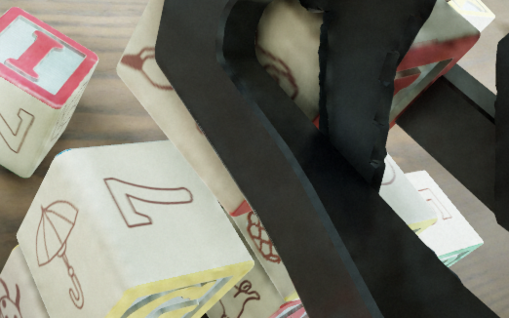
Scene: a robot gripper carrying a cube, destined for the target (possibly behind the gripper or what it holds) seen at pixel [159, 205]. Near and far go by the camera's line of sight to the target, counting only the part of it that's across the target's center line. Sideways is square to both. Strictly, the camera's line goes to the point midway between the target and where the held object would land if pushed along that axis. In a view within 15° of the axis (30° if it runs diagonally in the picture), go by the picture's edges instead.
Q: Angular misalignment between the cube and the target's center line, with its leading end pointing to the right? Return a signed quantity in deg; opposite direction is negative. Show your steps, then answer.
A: Leading end at (229, 127)
20 mm back along its center line: (303, 27)
If it were straight, that would be at (305, 29)
The difference has a component of 2.4 px to the left
At about 7.28 px/mm, that's 2.4 / 7.28 = 0.3 mm
Its top leans asin(0.3 / 20) = 1° that way, so its leading end points to the right
Answer: 1

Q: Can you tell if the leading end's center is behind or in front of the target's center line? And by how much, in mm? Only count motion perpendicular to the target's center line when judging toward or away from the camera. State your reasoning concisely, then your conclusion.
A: Leading end at (229, 127), target at (159, 205)
Gap along the axis ≈ 21.1 mm
Pushed straight on, it lands at (170, 205)
Its miss has a component of 6.3 px away from the viewer
Scale that way ≈ 3.7 px/mm
Offset = 6.3 / 3.7 = 1.7 mm
Answer: Behind, 1.7 mm

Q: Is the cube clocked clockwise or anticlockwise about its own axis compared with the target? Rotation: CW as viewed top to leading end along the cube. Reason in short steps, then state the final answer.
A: Across its leading end, its midline runs from (176, 64) to (289, 197)
Matched to the target, that would run from (186, 63) to (279, 200)
So it's rolled about 9° anticlockwise
Answer: Anticlockwise

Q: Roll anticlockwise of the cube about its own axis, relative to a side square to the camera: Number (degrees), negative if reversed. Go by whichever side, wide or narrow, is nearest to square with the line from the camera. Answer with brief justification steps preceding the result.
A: Across its leading end, its midline runs from (176, 64) to (289, 197)
Square to the camera, that would run from (154, 75) to (308, 181)
So it's rolled about 25° clockwise
Answer: -25

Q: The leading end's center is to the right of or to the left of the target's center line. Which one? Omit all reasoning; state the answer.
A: Right

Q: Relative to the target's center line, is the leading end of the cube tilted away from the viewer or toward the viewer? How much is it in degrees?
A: Toward, 1 deg

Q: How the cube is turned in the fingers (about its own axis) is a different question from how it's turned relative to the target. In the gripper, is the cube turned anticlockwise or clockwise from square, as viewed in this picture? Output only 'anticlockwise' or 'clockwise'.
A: anticlockwise

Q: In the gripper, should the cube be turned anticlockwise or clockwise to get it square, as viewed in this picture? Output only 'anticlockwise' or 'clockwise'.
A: clockwise
